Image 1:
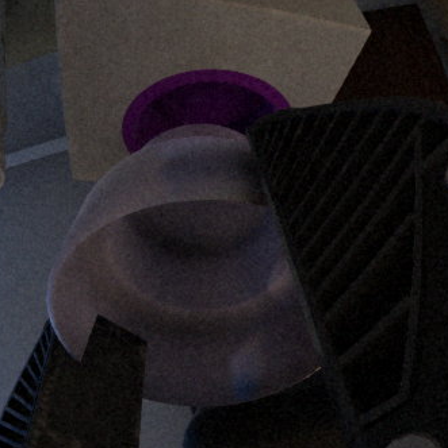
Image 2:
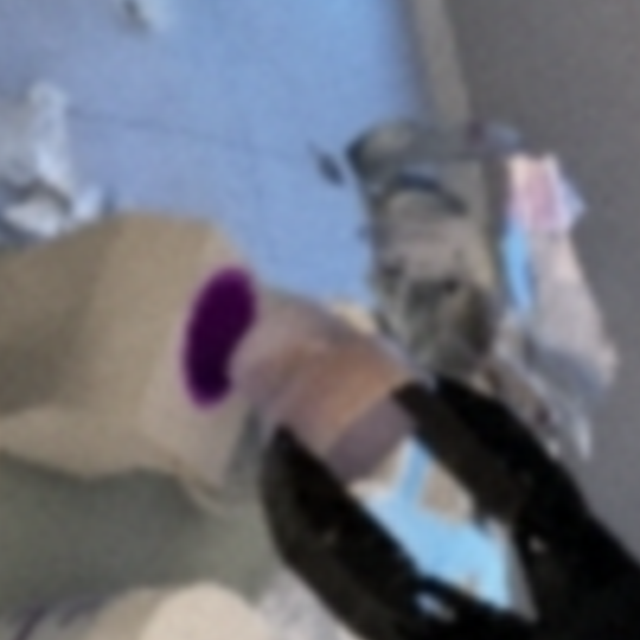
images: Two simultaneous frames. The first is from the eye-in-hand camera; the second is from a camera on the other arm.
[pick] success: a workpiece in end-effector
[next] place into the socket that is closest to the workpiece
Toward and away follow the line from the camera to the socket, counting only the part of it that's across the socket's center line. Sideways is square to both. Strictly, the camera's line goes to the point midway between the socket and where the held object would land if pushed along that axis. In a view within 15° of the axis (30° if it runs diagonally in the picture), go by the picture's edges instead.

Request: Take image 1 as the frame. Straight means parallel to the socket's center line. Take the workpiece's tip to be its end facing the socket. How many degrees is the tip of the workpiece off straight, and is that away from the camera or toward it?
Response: 28°, away from the camera
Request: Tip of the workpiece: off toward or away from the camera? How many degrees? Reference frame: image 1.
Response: Away, 28°
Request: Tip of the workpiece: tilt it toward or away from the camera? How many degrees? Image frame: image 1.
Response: Toward, 28°
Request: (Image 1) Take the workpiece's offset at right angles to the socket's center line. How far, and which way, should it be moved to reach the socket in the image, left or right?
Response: 3 mm right
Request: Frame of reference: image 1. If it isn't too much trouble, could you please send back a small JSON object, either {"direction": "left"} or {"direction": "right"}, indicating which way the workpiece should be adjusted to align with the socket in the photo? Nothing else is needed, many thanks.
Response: {"direction": "right"}
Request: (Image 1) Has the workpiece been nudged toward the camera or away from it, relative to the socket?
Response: Away from it
